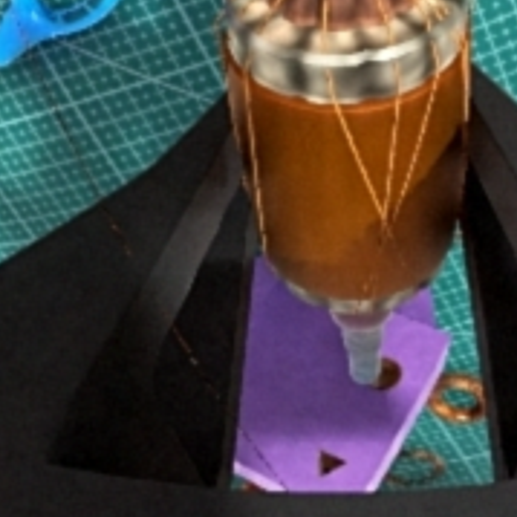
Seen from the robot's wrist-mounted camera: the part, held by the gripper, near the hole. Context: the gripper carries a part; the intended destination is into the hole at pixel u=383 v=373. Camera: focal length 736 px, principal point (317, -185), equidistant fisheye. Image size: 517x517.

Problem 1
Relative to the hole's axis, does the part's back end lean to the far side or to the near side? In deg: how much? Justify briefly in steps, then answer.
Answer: If it were straight, the part would be seen about 18° from end-on
It's seen about 25° from end-on
Its back end leans 25 - 18 = 7° to the far side, so its leading end points to the near side
=> Far side, 7°

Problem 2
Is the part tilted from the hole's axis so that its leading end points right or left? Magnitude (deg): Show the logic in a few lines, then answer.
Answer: Leading end at (365, 373)
50 mm back along its center line: (359, 254)
If it were straight, that would be at (364, 286)
The difference has a component of 6.3 px left
At about 5.96 px/mm, that's 6.3 / 5.96 = 1.1 mm
Its back end leans asin(1.1 / 50) = 1° that way, so its leading end points right
=> Right, 1°

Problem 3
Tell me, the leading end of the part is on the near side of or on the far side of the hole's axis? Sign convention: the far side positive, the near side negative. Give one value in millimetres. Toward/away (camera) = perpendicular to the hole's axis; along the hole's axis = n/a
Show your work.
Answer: Leading end at (365, 373), hole at (383, 373)
Gap along the axis ≈ 34.7 mm
Pushed straight in, it lands at (365, 410)
Its miss has a component of 37.2 px to the near side
Scale that way ≈ 3.34 px/mm
Offset = 37.2 / 3.34 = 11.1 mm
=> -11.1

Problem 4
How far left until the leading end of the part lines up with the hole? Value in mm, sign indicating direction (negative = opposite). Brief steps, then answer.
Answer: Leading end at (365, 373), hole at (383, 373)
Gap along the axis ≈ 34.7 mm
Pushed straight in, it lands at (365, 410)
Its miss has a component of 16.6 px left
Scale that way ≈ 3.86 px/mm
Offset = 16.6 / 3.86 = 4.3 mm
=> -4.3

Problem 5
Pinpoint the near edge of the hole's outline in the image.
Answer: (382, 389)
